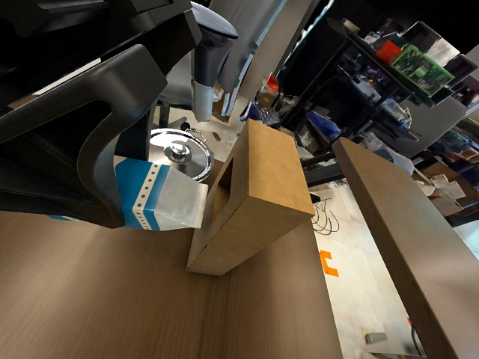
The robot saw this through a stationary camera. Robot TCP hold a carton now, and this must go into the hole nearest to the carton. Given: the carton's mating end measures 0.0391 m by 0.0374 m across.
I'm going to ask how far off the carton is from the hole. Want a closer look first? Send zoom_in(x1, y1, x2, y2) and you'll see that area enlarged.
zoom_in(100, 120, 260, 280)
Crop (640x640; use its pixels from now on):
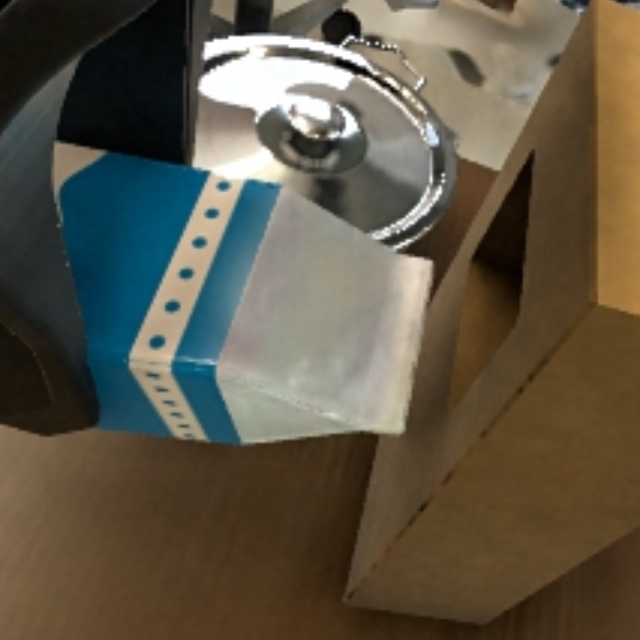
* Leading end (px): (421, 342)
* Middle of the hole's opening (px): (489, 283)
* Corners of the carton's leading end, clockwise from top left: (436, 260), (406, 430), (405, 435), (434, 267)
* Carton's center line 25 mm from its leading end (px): (292, 322)
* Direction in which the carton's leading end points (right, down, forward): [0.97, 0.18, 0.18]
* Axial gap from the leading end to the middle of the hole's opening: 7 mm
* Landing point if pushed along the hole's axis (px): (455, 350)
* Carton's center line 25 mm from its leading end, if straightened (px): (294, 309)
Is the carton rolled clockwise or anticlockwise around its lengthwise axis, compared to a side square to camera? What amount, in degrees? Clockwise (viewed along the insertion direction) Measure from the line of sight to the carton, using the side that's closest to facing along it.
Anticlockwise, 25.2 degrees
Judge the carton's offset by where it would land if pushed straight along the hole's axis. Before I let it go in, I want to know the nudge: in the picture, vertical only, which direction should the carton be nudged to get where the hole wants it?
Up
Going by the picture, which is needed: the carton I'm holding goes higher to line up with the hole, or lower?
higher
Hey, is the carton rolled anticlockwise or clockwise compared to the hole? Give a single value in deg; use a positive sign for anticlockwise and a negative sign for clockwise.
-6.6
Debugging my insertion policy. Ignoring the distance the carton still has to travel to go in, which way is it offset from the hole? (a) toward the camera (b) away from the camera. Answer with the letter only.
b
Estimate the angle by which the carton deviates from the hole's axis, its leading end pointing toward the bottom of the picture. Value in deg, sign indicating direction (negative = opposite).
-6.2
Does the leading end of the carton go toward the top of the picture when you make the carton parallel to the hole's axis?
No
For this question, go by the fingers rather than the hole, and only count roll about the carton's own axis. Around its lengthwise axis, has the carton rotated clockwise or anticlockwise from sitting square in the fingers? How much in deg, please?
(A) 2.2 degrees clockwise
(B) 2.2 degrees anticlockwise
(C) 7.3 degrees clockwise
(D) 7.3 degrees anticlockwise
C
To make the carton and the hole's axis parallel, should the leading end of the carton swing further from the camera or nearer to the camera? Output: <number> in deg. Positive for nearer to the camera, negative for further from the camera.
-7.1
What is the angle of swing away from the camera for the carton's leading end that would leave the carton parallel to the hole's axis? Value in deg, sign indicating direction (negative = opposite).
7.1
